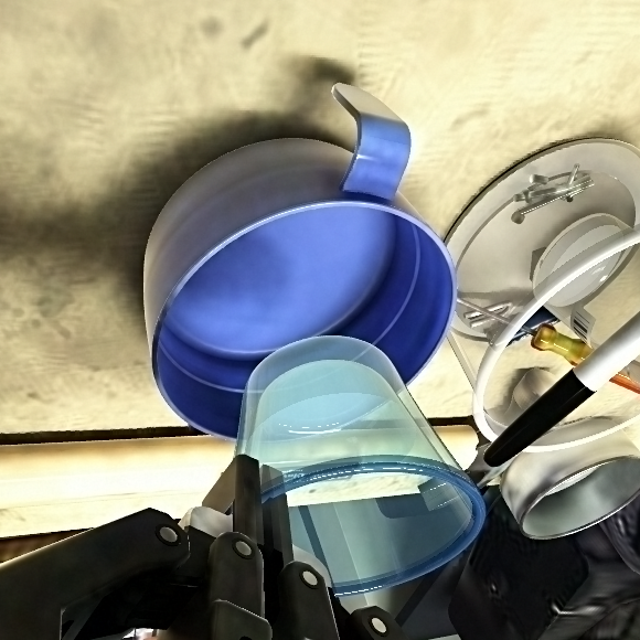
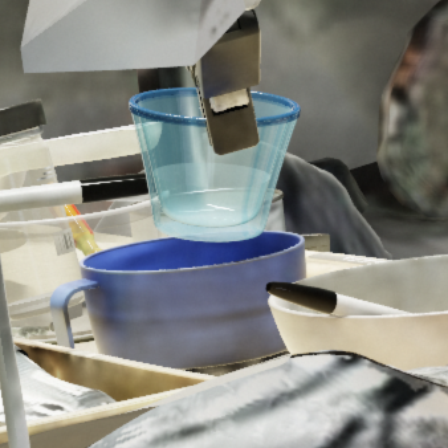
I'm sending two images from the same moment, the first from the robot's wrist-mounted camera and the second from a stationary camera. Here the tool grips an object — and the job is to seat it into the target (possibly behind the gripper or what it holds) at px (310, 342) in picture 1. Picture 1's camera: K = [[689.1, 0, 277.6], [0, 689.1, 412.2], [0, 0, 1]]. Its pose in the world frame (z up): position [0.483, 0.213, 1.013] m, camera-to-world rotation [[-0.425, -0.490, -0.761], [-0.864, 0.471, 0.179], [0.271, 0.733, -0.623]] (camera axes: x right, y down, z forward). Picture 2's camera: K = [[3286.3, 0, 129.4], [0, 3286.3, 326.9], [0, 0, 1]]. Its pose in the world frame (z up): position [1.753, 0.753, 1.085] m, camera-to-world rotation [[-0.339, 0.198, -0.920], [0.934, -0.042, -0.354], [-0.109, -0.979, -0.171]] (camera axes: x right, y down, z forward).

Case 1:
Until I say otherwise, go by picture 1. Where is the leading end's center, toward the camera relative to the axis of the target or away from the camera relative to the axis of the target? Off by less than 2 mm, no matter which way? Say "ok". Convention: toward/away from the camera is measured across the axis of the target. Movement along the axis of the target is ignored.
away
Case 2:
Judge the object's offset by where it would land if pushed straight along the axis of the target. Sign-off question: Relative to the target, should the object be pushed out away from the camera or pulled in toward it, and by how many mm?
In toward the camera, 14 mm
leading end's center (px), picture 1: [318, 384]
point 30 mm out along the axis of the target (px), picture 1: [339, 406]
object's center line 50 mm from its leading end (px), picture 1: [343, 509]
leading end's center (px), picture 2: [209, 230]
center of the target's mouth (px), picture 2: [191, 250]
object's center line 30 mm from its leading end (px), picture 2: [211, 168]
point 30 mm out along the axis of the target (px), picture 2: [184, 187]
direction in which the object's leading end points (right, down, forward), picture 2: [-0.03, 0.97, 0.25]
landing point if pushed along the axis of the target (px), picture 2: [210, 244]
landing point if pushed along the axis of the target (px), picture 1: [312, 370]
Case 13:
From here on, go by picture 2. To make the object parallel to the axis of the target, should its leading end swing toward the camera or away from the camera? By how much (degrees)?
toward, 5°
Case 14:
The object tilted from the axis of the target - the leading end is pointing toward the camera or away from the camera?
away
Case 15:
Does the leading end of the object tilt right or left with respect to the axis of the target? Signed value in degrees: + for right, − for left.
-8
